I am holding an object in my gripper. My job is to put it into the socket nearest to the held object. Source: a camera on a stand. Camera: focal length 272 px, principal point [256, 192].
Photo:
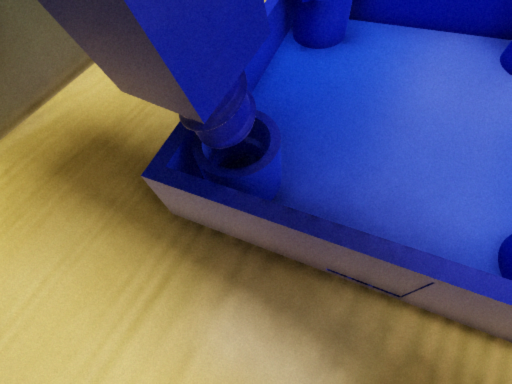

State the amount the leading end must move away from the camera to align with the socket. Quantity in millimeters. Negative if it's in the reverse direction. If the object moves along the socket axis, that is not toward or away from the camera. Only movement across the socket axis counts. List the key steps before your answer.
Leading end at [226, 124], socket at [236, 140]
Gap along the axis ≈ 6.1 mm
Pushed straight in, it lands at [229, 136]
Its miss has a component of 4.6 px further from the camera
Scale that way ≈ 2.14 px/mm
Offset = 4.6 / 2.14 = 2.1 mm
So: -2.1
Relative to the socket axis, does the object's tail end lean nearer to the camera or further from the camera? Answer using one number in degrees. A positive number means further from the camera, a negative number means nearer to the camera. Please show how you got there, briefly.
Leading end at [226, 124]
30 mm back along its center line: [184, 46]
If it were straight, that would be at [203, 36]
The difference has a component of 3.5 px nearer to the camera
At about 2.38 px/mm, that's 3.5 / 2.38 = 1.5 mm
Its tail end leans asin(1.5 / 30) = 3° that way, so its leading end points further from the camera
So: -3
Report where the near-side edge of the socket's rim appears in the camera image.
[243, 167]
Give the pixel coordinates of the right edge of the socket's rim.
[269, 131]
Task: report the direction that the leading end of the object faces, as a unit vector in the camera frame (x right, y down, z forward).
[0.24, 0.40, 0.88]
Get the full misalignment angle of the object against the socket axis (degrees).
10
